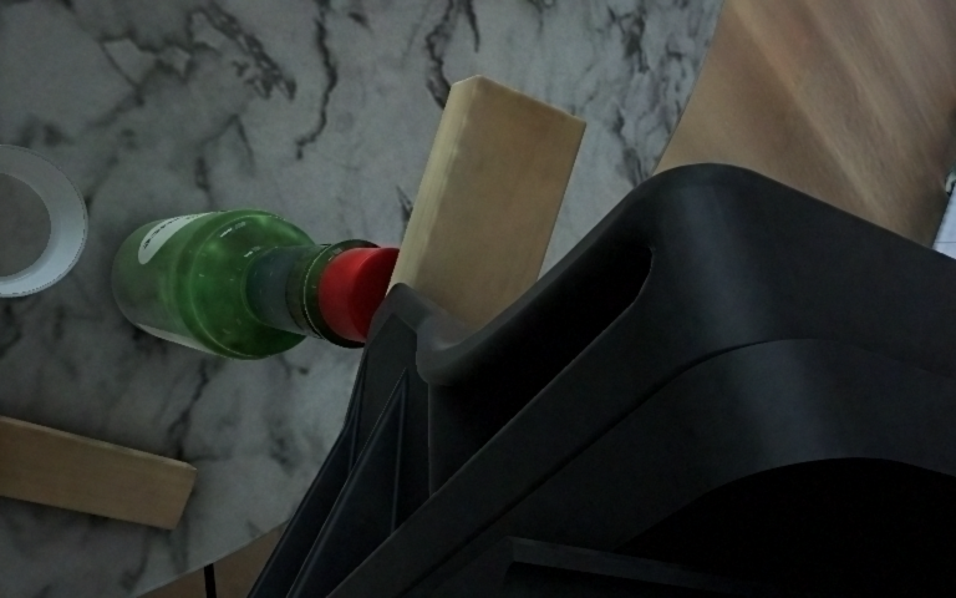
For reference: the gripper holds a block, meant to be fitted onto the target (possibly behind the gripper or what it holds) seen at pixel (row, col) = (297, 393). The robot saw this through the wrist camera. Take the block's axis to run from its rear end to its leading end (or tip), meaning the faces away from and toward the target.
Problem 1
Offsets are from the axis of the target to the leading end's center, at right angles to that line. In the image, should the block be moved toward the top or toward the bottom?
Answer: Bottom

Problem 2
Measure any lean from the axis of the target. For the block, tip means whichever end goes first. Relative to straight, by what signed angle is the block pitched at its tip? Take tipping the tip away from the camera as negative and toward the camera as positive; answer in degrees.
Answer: -15°

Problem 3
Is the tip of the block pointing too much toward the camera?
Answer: No

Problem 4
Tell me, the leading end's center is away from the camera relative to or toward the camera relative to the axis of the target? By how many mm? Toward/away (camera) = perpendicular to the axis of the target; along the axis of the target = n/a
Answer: 2 mm away

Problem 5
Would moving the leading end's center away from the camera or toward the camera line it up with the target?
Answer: toward

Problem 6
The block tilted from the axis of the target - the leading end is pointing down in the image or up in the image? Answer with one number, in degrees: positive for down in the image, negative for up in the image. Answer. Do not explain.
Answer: -6

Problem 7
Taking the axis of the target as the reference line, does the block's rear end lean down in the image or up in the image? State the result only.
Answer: down

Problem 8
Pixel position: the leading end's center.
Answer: (451, 275)

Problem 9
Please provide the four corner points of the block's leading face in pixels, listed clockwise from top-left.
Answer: (451, 82), (555, 126), (450, 456), (341, 432)

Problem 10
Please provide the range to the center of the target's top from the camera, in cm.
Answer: 17.9 cm

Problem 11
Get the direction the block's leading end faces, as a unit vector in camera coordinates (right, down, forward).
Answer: [-0.37, -0.13, 0.92]

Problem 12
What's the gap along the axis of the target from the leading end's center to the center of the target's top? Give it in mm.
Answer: 20 mm

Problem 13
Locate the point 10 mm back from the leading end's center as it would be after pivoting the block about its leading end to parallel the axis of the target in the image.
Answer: (479, 276)

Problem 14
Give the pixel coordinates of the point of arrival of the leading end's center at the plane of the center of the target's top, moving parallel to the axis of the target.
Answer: (402, 273)
